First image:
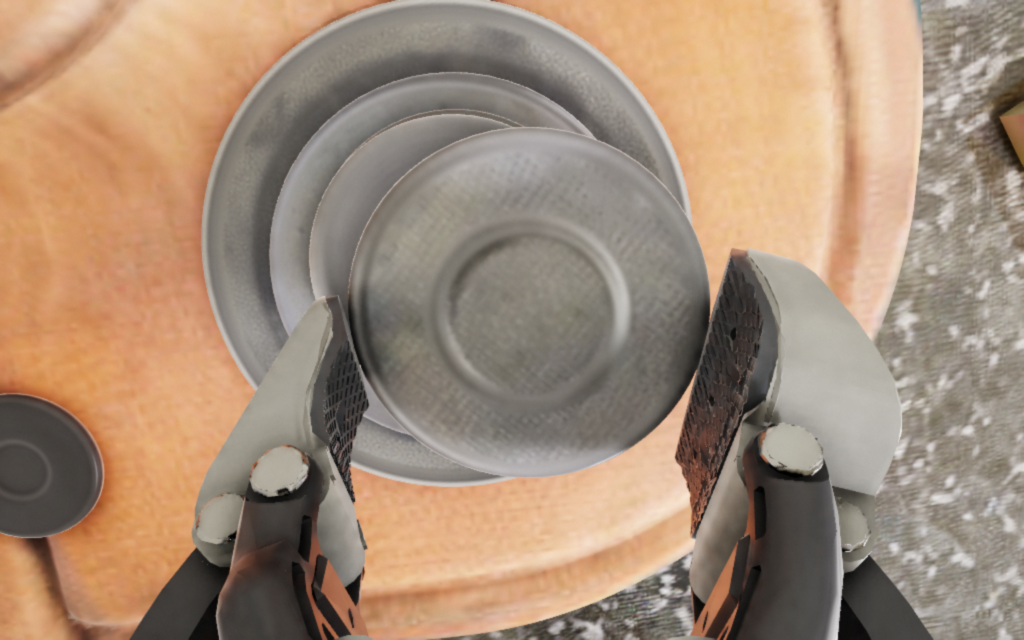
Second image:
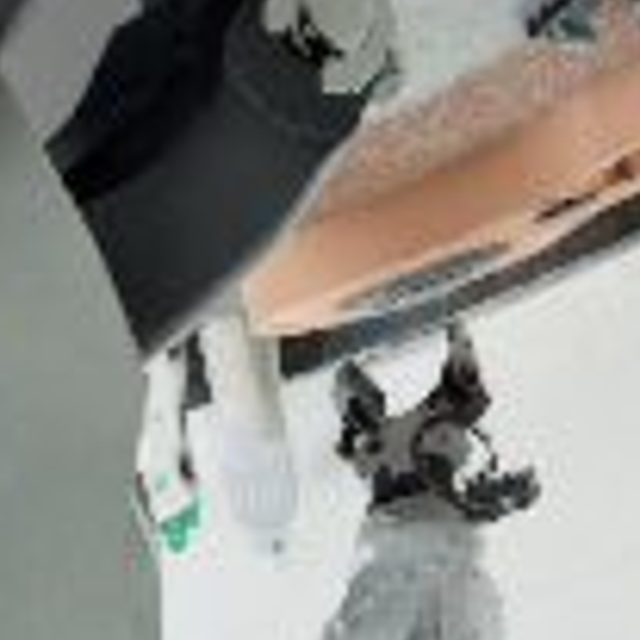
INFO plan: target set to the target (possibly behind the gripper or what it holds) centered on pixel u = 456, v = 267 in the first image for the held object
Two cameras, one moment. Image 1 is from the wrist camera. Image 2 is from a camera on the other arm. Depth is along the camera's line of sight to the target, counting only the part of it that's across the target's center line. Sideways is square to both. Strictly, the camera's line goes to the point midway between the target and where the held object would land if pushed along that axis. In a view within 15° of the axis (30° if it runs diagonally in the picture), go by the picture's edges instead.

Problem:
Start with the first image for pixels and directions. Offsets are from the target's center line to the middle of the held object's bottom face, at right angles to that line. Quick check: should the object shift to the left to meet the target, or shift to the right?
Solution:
It should shift to the left.
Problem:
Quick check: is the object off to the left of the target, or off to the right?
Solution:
It's off to the right.
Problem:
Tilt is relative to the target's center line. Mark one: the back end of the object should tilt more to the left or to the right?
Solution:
right
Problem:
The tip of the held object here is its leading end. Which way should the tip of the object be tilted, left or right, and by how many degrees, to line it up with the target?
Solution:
Left, 4.4 degrees
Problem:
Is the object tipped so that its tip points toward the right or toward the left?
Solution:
Its tip points toward the right.
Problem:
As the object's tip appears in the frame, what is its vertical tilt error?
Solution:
Tip tilted up
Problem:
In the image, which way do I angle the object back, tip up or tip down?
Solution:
Tip down
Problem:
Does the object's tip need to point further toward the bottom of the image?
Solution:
Yes
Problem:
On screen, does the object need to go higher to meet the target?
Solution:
Yes
